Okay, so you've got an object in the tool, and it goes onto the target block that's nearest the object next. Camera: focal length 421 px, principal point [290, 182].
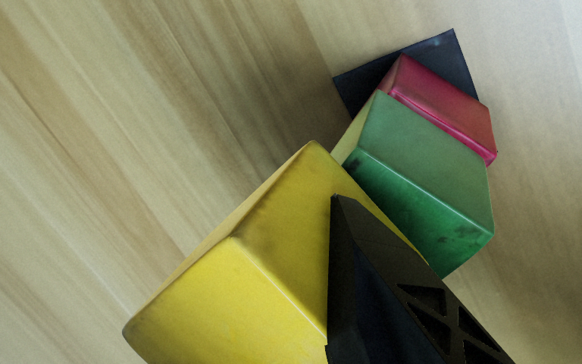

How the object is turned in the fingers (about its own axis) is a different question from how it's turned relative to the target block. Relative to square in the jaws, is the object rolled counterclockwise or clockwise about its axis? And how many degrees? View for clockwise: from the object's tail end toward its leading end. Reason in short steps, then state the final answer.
Across its leading end, its midline runs from [261, 183] to [371, 298]
Square in the fingers, that would run from [259, 185] to [374, 297]
So it's rolled about 2° clockwise
Final answer: 2° clockwise
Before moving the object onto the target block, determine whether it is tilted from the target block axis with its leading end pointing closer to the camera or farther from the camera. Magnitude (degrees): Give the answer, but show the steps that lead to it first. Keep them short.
If it were straight, the object would be seen about 42° from end-on
It's seen about 38° from end-on
Its tail end leans 42 - 38 = 4° closer to the camera, so its leading end points farther from the camera
Final answer: 4° farther
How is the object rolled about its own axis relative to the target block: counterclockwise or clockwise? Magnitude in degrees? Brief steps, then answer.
Across its leading end, its midline runs from [261, 183] to [371, 298]
Matched to the target block, that would run from [252, 195] to [383, 289]
So it's rolled about 13° clockwise
Final answer: 13° clockwise
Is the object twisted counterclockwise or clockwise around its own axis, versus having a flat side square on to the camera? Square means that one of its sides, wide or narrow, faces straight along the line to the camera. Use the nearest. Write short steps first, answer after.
Across its leading end, its midline runs from [261, 183] to [371, 298]
Square to the camera, that would run from [248, 203] to [390, 282]
So it's rolled about 21° clockwise
Final answer: clockwise
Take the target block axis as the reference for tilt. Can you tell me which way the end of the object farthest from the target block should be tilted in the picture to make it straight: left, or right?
Right
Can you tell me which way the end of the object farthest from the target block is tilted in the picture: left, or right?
Left
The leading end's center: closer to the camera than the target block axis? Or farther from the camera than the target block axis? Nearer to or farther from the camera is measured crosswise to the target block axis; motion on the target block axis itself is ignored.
closer
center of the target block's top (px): [379, 241]
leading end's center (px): [317, 242]
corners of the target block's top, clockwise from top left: [355, 144], [499, 237], [397, 318], [281, 245]
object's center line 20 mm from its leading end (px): [288, 295]
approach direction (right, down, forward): [0.30, -0.52, 0.80]
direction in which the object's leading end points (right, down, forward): [0.35, -0.42, 0.84]
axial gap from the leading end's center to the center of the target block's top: 9.8 mm
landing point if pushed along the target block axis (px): [326, 218]
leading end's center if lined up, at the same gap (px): [373, 267]
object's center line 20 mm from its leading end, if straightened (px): [292, 304]
